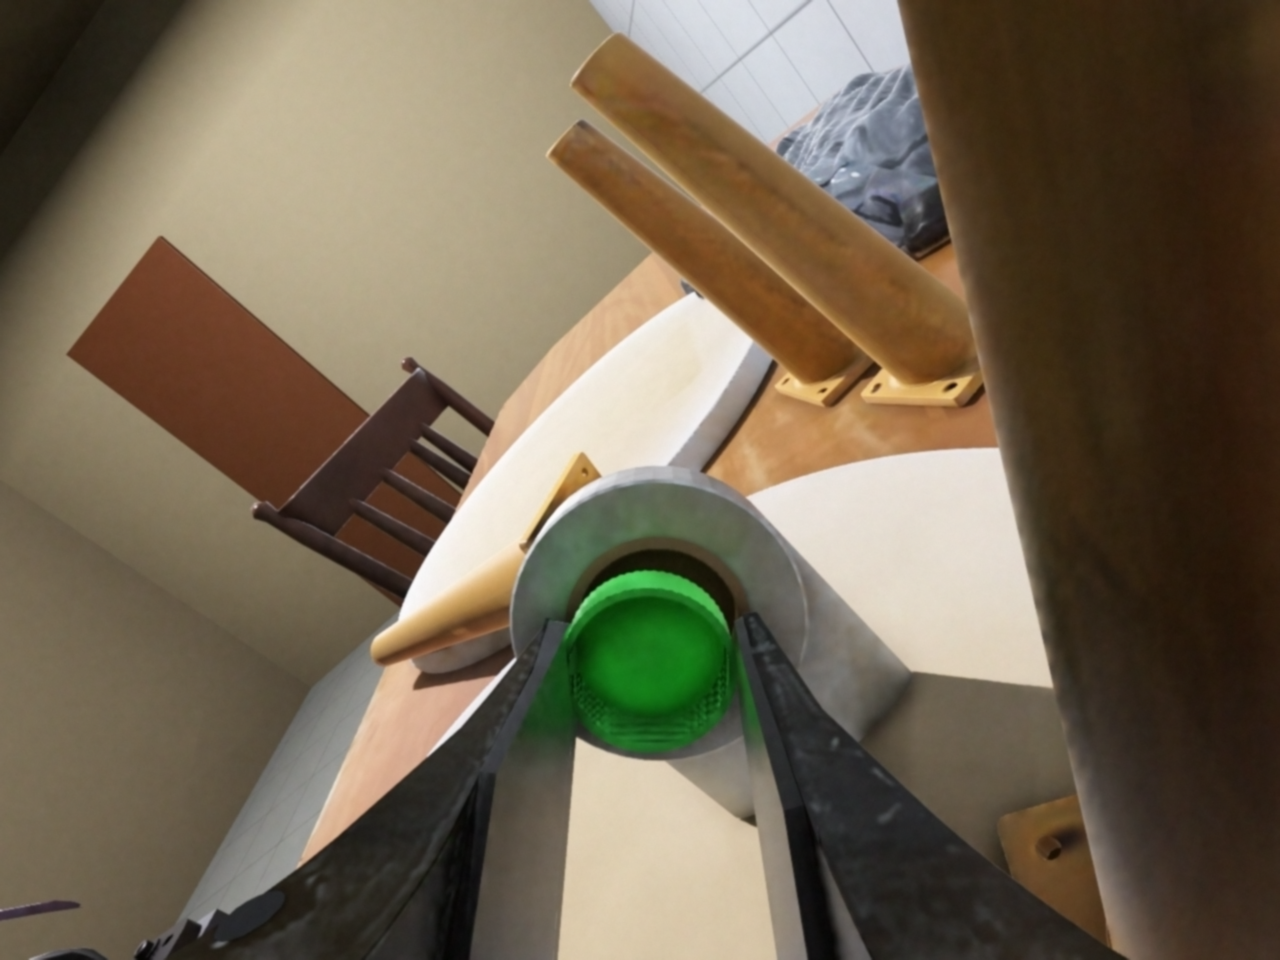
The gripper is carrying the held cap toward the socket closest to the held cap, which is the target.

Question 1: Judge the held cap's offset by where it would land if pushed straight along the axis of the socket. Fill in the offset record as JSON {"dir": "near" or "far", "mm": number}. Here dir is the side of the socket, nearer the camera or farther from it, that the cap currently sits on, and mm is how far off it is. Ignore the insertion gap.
{"dir": "far", "mm": 2.5}

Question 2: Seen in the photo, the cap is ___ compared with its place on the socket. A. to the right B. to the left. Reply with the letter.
B
